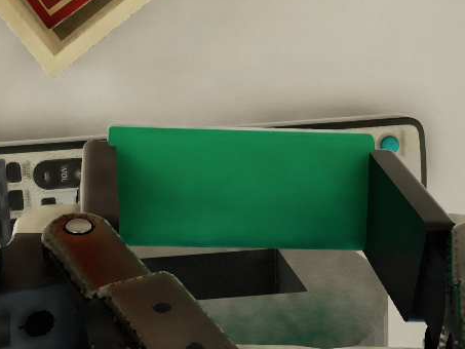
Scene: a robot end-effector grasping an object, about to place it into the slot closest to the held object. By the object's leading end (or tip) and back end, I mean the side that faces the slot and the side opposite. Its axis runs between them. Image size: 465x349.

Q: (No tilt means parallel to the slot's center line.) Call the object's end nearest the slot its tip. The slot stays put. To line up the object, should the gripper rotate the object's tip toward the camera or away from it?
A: Rotate the tip 9° away from the camera.

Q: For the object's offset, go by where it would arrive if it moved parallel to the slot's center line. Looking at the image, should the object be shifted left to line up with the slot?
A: Yes

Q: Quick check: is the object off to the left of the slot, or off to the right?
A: It's off to the right.

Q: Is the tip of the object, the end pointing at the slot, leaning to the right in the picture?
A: No

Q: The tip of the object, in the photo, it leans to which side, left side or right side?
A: left

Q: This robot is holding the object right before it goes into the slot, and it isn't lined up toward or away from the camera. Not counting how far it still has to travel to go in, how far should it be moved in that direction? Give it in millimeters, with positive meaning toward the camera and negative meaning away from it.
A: -10.0 mm
